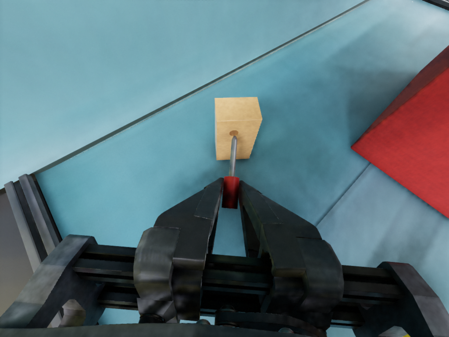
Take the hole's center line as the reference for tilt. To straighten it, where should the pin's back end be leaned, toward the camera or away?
It should be leaned toward the camera.
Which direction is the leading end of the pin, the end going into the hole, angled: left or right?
right
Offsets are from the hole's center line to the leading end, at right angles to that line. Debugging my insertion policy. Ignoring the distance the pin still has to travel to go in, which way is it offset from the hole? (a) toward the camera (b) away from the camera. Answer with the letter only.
a
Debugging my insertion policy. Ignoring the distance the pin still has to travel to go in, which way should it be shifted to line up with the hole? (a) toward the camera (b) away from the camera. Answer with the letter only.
b
